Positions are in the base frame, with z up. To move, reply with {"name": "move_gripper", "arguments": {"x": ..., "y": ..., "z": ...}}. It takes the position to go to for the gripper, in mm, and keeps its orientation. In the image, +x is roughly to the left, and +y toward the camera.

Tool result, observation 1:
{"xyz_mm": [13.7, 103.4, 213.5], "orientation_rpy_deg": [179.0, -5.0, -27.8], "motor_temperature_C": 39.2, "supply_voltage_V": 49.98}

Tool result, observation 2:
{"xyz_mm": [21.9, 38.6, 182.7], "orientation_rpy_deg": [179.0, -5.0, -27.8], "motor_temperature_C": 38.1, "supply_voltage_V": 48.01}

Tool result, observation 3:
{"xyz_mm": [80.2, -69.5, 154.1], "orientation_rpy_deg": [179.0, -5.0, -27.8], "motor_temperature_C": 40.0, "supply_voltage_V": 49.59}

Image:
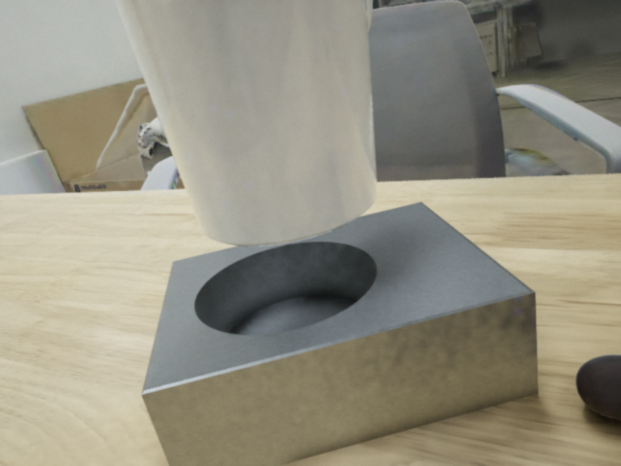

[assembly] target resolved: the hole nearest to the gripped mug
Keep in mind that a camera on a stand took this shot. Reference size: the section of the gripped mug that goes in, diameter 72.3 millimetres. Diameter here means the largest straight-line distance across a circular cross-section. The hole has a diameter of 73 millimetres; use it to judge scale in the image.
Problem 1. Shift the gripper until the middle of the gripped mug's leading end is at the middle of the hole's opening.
{"name": "move_gripper", "arguments": {"x": 88.0, "y": -65.6, "z": 126.3}}
